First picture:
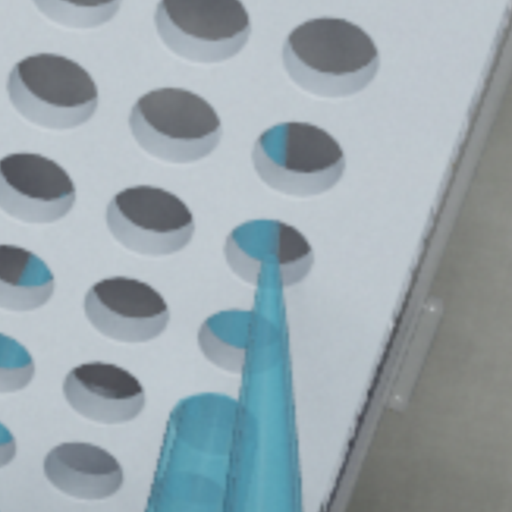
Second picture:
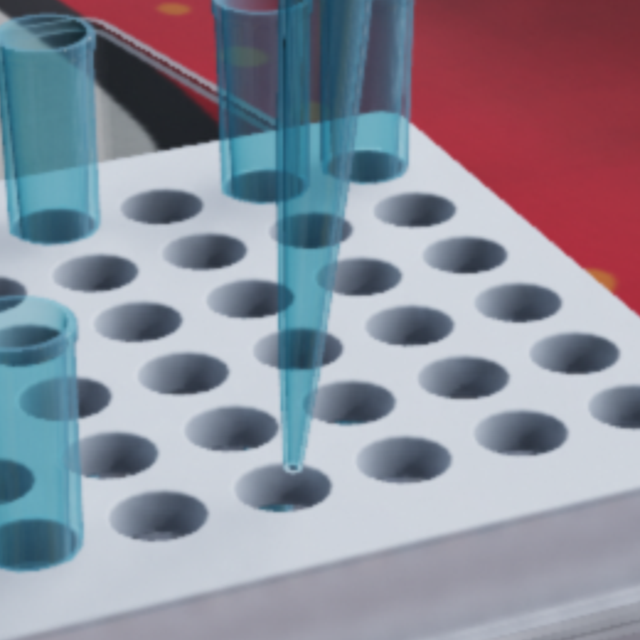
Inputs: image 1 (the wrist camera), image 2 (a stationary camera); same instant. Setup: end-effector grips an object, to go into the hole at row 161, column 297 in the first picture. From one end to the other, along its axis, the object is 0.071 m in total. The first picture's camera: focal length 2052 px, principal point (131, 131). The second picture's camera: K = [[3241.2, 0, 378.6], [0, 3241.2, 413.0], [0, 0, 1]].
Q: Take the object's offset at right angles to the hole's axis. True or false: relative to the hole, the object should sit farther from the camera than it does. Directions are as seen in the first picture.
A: False
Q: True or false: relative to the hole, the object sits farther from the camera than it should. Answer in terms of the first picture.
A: True
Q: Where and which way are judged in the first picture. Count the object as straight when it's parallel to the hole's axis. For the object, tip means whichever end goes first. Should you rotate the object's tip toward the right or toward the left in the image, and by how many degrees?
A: Toward the right, 6°
